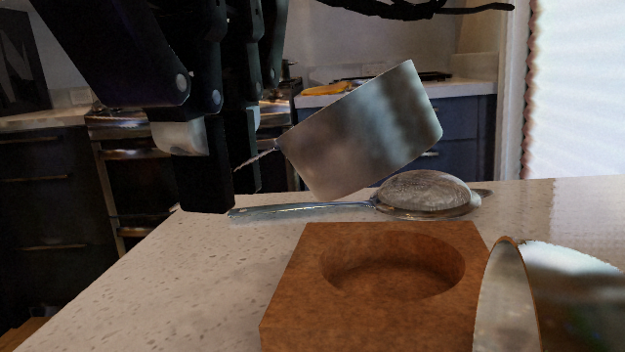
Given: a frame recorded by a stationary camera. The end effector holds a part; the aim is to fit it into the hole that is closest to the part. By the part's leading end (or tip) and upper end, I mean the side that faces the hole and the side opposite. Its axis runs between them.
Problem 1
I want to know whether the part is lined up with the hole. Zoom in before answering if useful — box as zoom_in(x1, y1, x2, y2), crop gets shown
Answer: zoom_in(230, 52, 530, 352)
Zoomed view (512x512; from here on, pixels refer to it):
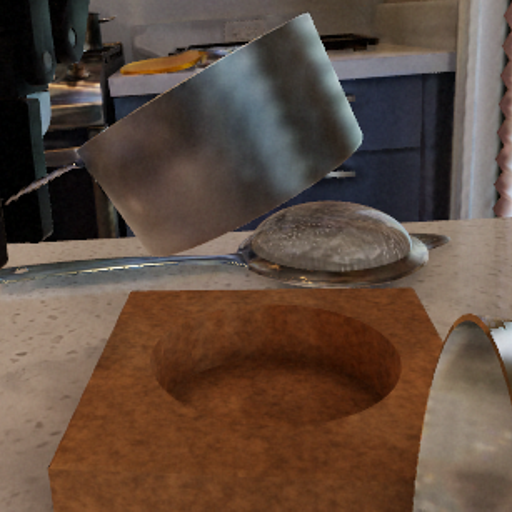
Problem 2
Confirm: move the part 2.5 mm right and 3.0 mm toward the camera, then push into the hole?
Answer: No. That move goes the wrong way. Swing the part's upper end 27° right and 5° toward the camera, pivoting on its leading end. Move the part 2.5 mm right and 3.0 mm away from the camera. Then slide it straight in.
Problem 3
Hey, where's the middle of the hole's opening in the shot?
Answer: [270, 354]
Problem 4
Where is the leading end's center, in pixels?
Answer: [253, 197]
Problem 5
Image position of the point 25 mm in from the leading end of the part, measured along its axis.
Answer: [195, 95]
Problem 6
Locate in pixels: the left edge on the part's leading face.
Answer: [151, 252]
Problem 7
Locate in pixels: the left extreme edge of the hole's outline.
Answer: [150, 354]
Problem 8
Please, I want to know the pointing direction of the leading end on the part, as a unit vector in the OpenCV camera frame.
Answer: [0.50, 0.86, 0.08]
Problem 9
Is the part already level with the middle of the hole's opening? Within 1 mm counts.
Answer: No
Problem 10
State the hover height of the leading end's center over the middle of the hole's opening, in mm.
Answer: 39.2 mm
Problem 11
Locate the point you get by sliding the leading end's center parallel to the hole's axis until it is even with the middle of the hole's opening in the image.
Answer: [260, 361]
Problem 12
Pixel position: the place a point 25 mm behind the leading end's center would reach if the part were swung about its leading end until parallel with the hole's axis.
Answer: [248, 79]
